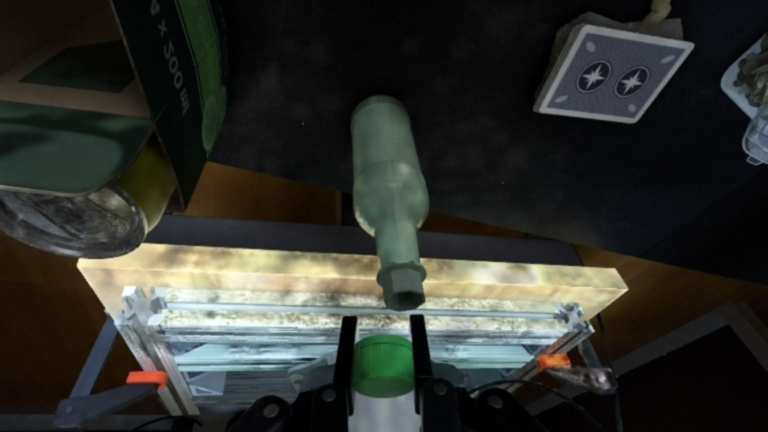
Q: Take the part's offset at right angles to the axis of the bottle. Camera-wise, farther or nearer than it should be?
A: Nearer
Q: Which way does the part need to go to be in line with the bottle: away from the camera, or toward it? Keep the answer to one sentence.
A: It needs to go away from the camera.
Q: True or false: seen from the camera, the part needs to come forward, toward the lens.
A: False
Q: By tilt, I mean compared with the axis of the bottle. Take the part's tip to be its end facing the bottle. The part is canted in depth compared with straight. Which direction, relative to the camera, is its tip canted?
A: Away from the camera
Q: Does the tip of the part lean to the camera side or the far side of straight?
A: It leans to the far side, by 3°.
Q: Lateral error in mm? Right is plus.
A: -12.1 mm
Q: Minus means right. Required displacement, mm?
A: -12.1 mm
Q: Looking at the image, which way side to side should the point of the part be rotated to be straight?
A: Left
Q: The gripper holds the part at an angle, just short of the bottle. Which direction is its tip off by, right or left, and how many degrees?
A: Right, 3 degrees
